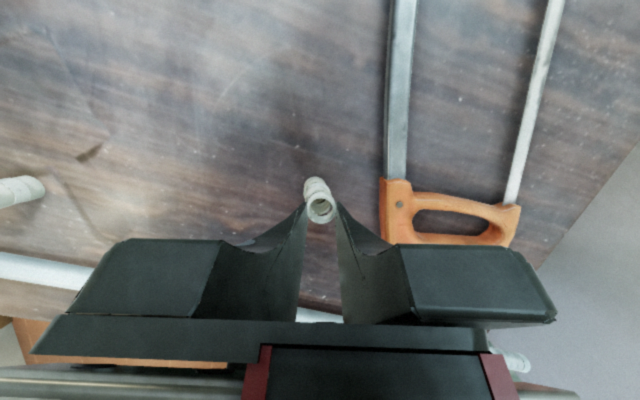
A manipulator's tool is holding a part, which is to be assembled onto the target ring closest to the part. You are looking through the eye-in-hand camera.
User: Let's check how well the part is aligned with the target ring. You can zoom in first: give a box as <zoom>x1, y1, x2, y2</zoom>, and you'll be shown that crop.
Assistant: <zoom>260, 140, 360, 240</zoom>
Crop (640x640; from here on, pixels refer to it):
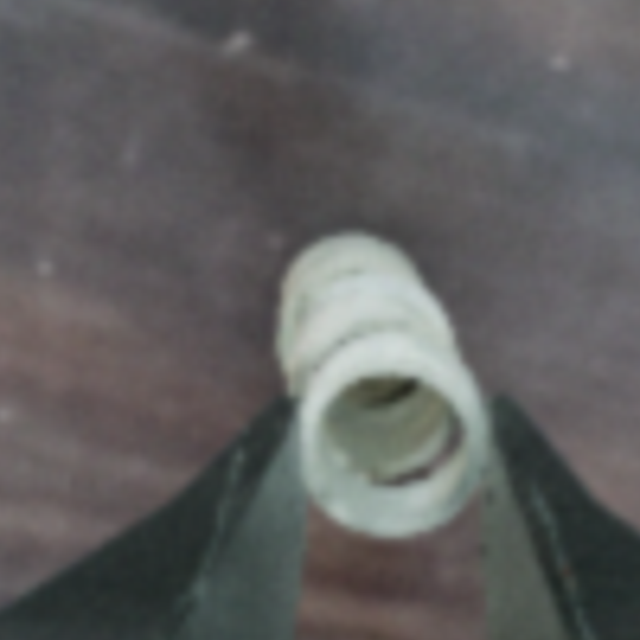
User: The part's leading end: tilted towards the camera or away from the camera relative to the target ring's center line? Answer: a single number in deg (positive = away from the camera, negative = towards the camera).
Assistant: 4
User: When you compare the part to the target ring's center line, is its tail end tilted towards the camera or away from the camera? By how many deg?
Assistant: towards, 4°
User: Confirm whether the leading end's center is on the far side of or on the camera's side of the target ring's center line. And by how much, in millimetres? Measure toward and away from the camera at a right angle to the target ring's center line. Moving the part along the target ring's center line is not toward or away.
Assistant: far side, 1 mm
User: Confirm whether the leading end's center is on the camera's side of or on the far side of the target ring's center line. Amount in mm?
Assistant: far side, 1 mm
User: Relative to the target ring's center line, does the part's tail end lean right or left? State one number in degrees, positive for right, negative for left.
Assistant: -4
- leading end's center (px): (392, 418)
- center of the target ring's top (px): (376, 399)
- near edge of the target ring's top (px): (366, 316)
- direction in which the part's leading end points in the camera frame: [0.04, -0.30, 0.95]
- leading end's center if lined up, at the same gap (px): (378, 415)
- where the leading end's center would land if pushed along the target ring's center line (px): (390, 402)
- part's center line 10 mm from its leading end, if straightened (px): (397, 452)
